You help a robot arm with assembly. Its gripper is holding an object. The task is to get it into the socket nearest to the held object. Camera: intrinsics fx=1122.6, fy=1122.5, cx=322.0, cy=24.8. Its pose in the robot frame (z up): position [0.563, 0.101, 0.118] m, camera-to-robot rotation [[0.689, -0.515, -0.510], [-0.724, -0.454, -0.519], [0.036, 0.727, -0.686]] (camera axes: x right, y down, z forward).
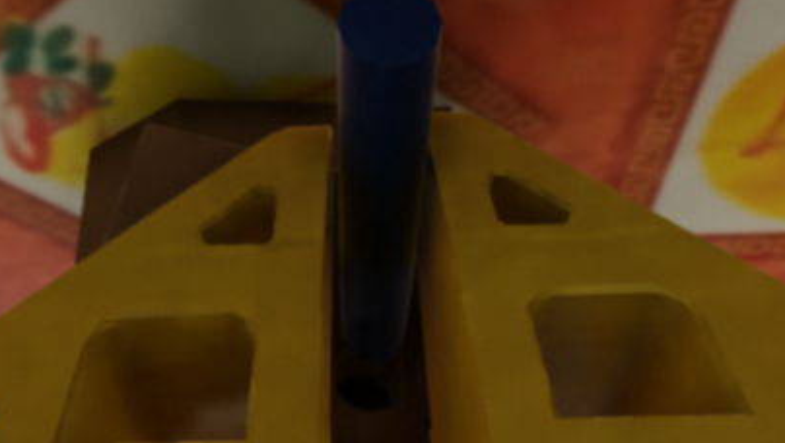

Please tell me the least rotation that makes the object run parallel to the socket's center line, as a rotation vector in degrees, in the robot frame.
[5, -5, -2]

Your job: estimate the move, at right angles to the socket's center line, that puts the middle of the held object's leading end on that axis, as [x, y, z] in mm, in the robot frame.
[-0.9, -0.3, 3.5]

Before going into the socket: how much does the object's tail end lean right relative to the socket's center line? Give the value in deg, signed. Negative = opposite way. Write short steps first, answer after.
Leading end at (373, 332)
50 mm back along its center line: (387, 62)
If it were straight, that would be at (426, 137)
The difference has a component of 35.2 px left
At about 14.7 px/mm, that's 35.2 / 14.7 = 2.4 mm
Its tail end leans asin(2.4 / 50) = 3° that way, so its leading end points right
Answer: -3

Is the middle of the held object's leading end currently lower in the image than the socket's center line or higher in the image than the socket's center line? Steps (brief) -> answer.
Leading end at (373, 332), socket at (370, 372)
Gap along the axis ≈ 2.2 mm
Pushed straight in, it lands at (372, 338)
Its miss has a component of 34.2 px up in the image
Scale that way ≈ 9.56 px/mm
Offset = 34.2 / 9.56 = 3.6 mm
Answer: Higher

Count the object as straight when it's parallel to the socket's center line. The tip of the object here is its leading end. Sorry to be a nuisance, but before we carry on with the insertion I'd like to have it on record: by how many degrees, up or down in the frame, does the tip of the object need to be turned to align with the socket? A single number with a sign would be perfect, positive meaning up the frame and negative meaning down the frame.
+7°

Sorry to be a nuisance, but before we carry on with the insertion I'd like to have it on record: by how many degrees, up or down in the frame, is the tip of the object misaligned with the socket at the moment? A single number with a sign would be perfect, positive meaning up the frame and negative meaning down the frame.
-7°

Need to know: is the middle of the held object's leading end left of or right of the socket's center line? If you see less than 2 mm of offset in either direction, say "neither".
neither

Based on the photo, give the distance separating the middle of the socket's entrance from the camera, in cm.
12.4 cm

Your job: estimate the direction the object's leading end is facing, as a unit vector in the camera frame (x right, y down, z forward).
[0.02, 0.59, 0.80]

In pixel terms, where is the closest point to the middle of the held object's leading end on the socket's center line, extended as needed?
(371, 367)
